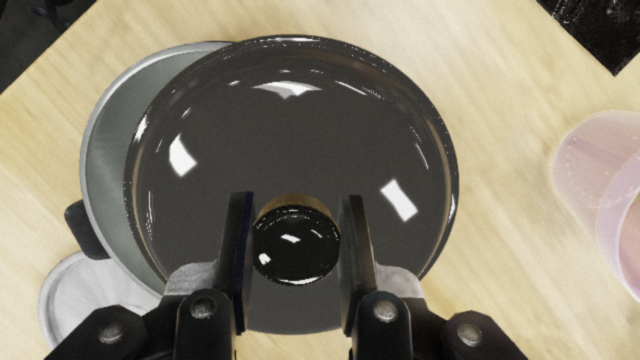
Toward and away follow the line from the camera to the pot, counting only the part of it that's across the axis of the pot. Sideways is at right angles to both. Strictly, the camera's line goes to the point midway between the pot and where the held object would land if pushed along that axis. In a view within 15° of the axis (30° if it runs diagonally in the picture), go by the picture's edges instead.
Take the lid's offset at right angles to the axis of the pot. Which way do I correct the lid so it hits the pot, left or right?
left

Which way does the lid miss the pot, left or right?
right

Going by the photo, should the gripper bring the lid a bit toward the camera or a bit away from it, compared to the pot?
A bit away from the camera, 19.3 mm.

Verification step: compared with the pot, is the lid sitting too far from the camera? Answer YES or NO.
NO

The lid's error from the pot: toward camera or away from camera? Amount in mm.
Toward camera, 19.3 mm.

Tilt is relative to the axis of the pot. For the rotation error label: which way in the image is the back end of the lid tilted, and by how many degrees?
Right, 9°

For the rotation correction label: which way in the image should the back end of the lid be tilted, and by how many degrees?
Left, 9°
